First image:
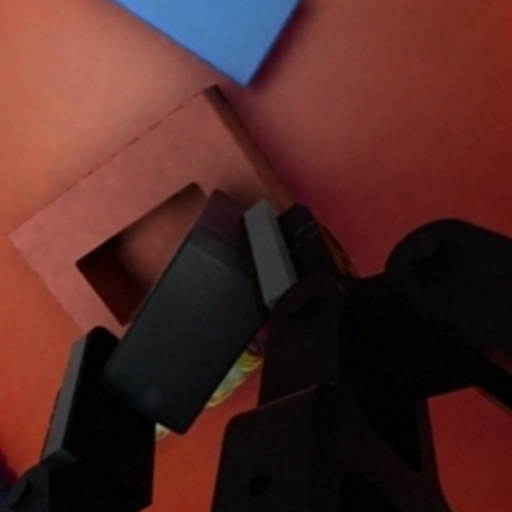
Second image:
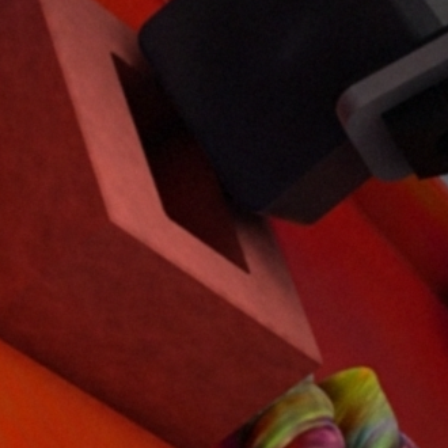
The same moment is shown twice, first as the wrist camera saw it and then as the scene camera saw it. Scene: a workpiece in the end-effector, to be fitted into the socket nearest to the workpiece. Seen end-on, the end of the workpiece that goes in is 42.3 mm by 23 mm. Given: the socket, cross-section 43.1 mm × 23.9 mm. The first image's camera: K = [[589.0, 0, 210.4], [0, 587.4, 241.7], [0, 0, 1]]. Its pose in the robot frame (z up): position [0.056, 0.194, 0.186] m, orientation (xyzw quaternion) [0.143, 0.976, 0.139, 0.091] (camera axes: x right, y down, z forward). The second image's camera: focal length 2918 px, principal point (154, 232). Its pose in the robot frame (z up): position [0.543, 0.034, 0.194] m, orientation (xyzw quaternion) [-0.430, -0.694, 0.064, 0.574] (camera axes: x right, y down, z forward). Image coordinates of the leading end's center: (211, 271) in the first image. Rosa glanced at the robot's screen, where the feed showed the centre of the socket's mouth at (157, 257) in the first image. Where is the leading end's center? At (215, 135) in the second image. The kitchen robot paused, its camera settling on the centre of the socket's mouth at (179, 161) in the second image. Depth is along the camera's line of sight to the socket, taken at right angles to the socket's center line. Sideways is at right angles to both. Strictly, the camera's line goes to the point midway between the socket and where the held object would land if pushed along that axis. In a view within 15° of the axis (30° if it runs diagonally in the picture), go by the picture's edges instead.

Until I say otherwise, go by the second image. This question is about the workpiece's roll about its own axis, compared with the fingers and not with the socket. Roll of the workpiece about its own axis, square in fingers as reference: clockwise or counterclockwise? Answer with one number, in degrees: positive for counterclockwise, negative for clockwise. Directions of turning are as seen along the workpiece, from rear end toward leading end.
20
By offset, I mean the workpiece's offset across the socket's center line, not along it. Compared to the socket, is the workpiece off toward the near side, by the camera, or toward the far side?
Toward the far side, 15.8 mm.
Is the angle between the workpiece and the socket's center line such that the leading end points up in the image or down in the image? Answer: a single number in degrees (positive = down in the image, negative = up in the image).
2
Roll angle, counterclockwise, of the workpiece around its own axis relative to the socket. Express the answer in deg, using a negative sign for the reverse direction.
24
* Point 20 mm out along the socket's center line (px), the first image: (138, 284)
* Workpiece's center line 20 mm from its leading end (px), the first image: (201, 298)
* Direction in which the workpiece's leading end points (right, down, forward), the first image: [0.13, -0.27, 0.95]
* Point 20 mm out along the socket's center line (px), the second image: (266, 92)
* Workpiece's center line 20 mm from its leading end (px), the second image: (298, 65)
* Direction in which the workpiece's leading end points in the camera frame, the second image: [-0.73, 0.61, 0.33]
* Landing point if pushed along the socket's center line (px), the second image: (202, 145)
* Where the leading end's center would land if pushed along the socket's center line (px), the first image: (213, 267)
